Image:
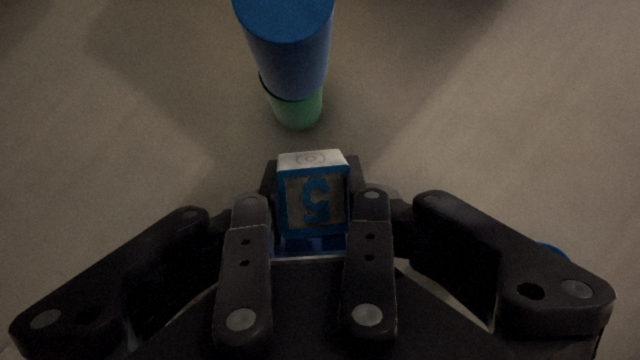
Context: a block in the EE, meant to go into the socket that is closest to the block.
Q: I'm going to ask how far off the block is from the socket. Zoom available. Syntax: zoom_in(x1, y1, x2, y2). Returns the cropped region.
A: zoom_in(270, 120, 430, 280)
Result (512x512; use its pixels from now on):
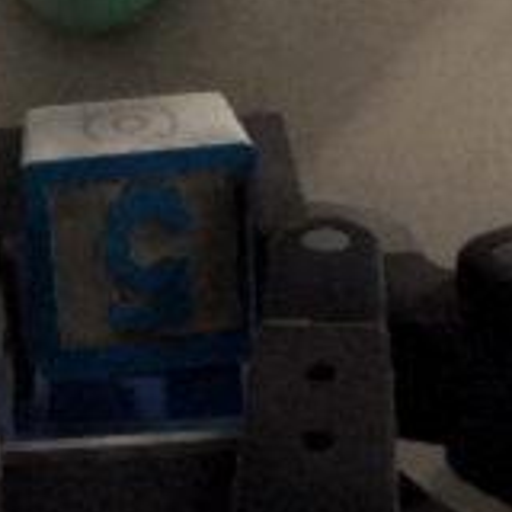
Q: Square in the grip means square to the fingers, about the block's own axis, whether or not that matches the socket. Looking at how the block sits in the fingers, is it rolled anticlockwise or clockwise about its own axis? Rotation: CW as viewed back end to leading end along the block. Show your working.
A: Across its leading end, its midline runs from (42, 337) to (248, 316)
Square in the fingers, that would run from (42, 333) to (249, 320)
So it's rolled about 5° anticlockwise
Answer: anticlockwise
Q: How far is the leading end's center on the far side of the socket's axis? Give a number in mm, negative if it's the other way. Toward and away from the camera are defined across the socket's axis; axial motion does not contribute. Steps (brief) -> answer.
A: Leading end at (145, 327), socket at (144, 348)
Gap along the axis ≈ 5.6 mm
Pushed straight in, it lands at (146, 358)
Its miss has a component of 10.9 px nearer to the camera
Scale that way ≈ 4.24 px/mm
Offset = 10.9 / 4.24 = 2.6 mm
Answer: -2.6
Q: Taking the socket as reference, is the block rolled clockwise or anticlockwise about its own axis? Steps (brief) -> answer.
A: Across its leading end, its midline runs from (42, 337) to (248, 316)
Matched to the socket, that would run from (42, 334) to (249, 319)
So it's rolled about 4° anticlockwise
Answer: anticlockwise
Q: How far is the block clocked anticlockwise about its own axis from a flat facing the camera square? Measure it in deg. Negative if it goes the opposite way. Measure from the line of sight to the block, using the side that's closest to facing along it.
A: 2
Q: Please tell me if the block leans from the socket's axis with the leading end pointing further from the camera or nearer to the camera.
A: nearer
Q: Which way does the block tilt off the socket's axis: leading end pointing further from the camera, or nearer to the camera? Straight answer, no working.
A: nearer
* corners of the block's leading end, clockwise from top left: (43, 298), (233, 279), (265, 360), (41, 384)
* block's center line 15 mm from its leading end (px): (137, 226)
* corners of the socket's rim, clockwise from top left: (43, 288), (242, 283), (261, 417), (28, 423)
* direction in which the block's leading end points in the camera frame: [0.07, 0.95, 0.30]
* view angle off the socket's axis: 53 degrees
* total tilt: 13 degrees
